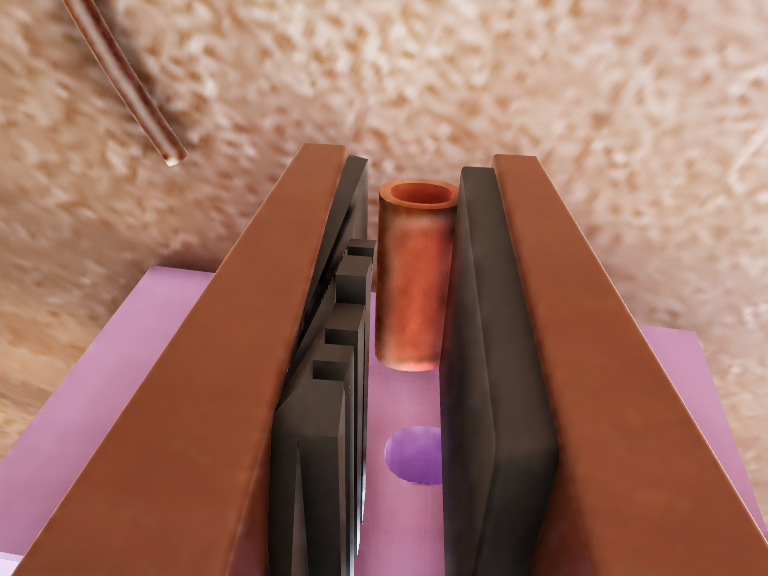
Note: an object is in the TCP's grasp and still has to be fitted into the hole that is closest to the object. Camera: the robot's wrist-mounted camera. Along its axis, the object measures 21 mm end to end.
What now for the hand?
Swing the object's back end 5 degrees nearer to the camera, pivoting on its leading end. Shift the object 3.1 mm to the right and 4.8 mm nearer to the camera. Then slide it straight in.
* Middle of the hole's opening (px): (425, 454)
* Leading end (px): (410, 351)
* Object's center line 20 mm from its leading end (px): (421, 198)
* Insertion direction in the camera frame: [-0.03, 0.79, 0.62]
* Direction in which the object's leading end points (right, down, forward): [-0.03, 0.83, 0.55]
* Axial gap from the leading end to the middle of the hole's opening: 12.7 mm
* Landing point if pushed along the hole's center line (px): (404, 421)
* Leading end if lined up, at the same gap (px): (433, 384)
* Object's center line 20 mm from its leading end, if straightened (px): (421, 206)
